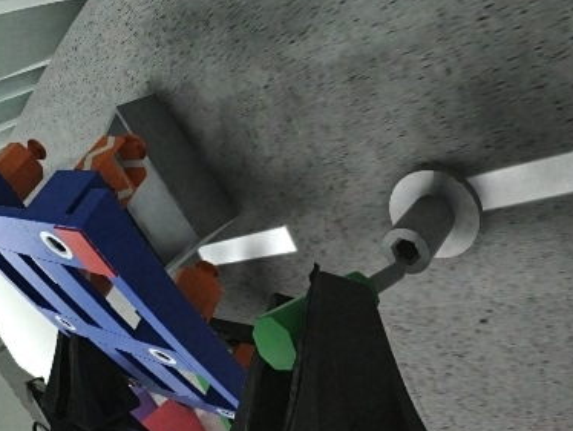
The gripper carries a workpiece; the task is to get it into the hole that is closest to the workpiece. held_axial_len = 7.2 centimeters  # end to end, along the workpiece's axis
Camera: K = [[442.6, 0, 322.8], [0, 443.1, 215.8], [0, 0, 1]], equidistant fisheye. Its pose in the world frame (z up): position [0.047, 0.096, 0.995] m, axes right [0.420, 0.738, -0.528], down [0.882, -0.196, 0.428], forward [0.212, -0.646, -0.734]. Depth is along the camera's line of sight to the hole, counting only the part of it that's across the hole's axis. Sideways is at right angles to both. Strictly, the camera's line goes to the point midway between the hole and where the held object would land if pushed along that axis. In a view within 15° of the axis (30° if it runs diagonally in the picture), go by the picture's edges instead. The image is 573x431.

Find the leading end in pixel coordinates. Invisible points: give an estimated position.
(405, 266)
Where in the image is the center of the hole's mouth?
(405, 251)
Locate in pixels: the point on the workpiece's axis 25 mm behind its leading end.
(369, 288)
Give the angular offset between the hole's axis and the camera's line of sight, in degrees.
39
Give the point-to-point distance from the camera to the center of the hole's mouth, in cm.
18.2 cm
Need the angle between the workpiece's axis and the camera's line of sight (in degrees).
35
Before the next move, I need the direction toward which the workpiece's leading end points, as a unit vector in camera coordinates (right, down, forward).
[0.63, -0.21, 0.75]
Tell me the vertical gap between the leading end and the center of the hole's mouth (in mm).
10
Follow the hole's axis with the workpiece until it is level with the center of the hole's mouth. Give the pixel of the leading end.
(414, 254)
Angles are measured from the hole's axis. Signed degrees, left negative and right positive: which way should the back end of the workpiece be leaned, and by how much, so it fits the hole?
+12°
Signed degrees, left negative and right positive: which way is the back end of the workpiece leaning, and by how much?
-12°
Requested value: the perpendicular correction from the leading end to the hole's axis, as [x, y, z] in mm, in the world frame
[-1.8, -3.5, 0.0]
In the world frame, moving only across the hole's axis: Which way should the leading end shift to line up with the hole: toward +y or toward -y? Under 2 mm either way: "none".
-y
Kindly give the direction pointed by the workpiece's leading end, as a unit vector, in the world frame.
[0.24, 0.02, -0.97]
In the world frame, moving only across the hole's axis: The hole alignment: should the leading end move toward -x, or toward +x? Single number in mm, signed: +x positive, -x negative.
-2
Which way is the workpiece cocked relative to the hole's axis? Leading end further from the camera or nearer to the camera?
Further
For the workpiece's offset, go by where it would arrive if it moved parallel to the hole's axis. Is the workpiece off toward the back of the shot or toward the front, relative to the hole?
Toward the front
